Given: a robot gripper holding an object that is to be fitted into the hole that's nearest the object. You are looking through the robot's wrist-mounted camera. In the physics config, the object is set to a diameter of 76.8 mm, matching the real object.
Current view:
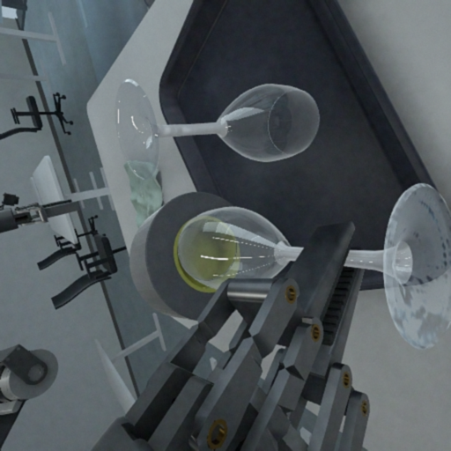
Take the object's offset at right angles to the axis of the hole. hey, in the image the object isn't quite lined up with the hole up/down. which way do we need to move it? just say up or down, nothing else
down

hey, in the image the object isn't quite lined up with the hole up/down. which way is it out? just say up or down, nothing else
up

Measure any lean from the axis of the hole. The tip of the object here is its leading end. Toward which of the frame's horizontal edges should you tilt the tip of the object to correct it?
Toward the bottom edge

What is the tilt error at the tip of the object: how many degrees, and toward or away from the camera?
5° away from the camera

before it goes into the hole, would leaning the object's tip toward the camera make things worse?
no

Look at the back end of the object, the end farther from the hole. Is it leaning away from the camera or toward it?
Toward it

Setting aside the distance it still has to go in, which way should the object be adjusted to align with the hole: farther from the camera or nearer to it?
Farther

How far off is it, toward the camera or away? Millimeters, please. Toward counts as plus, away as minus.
+5.5 mm
